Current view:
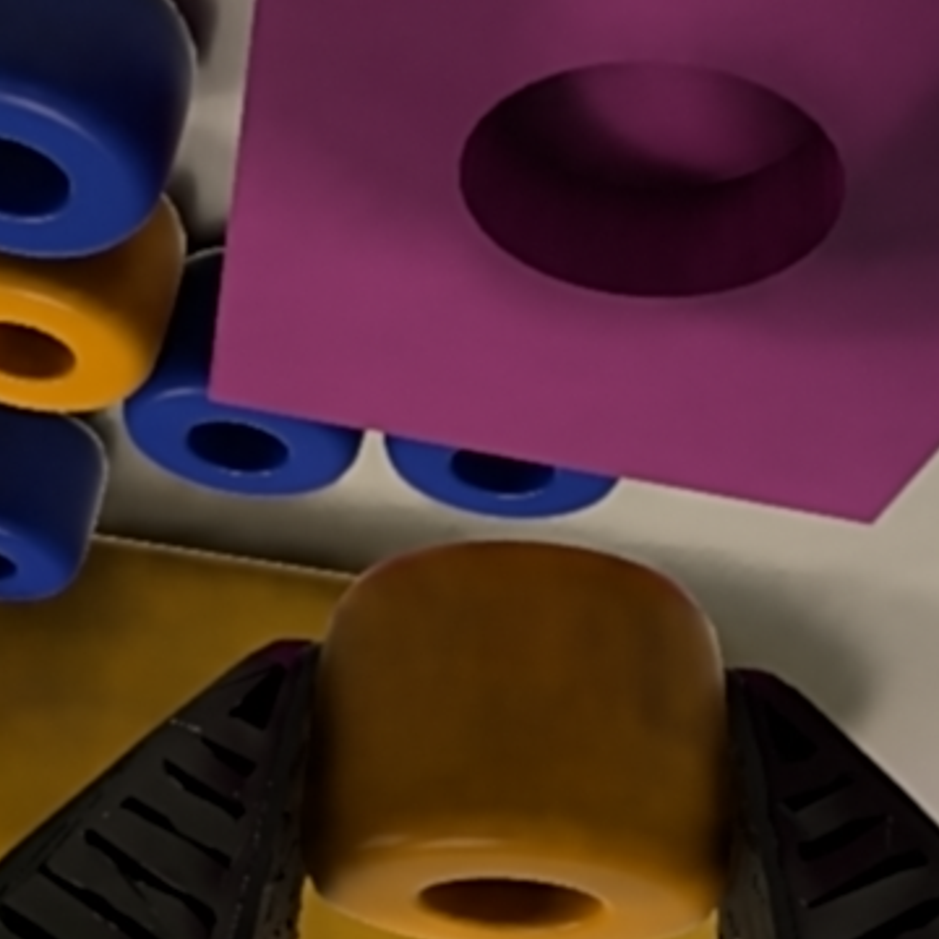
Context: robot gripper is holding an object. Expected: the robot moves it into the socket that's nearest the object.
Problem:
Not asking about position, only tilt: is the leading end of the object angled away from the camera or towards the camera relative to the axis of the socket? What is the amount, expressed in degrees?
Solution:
0°

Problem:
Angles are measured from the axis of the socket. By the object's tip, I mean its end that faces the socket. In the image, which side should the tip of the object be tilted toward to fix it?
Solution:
Right

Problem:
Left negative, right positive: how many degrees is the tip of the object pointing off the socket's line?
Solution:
-3°

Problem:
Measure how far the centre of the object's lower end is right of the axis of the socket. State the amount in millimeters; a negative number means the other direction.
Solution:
-7.1

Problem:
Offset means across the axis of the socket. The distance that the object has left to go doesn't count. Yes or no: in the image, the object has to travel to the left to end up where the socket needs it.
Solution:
No

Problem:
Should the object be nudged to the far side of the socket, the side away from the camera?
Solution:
No

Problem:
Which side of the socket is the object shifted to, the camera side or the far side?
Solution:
The far side, 13.6 mm.
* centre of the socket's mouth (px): x=648, y=190
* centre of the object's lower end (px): x=522, y=613
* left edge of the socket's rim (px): x=458, y=176
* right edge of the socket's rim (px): x=843, y=204
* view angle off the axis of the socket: 52°
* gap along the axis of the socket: 28.2 mm
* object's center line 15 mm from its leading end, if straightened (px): x=502, y=836
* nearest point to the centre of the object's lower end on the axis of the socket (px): x=633, y=537
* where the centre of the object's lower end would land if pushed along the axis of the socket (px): x=552, y=284
